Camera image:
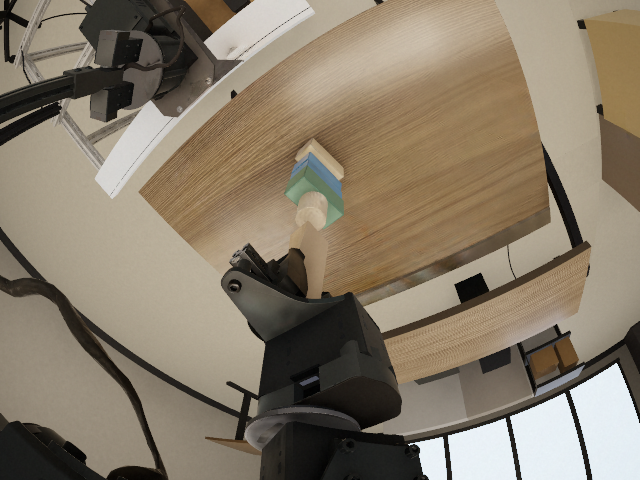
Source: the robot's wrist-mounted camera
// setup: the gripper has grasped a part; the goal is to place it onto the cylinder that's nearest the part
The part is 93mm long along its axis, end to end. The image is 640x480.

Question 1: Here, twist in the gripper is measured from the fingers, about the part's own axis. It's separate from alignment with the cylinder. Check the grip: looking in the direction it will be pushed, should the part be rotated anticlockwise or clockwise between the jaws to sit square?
It should be rotated clockwise between the jaws.
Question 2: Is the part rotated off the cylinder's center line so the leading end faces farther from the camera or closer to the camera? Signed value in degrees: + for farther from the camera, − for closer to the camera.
+13.0
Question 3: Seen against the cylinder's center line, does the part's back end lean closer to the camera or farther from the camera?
Closer
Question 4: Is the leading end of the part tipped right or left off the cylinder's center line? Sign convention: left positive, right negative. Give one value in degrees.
+0.7
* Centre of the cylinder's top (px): (310, 220)
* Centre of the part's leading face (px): (310, 237)
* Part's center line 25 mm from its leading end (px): (308, 251)
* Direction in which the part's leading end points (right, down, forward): [0.02, -0.43, 0.90]
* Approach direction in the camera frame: [0.06, -0.62, 0.79]
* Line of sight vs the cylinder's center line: 34.5 degrees
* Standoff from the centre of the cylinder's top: 26.8 mm
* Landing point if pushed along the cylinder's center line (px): (312, 220)
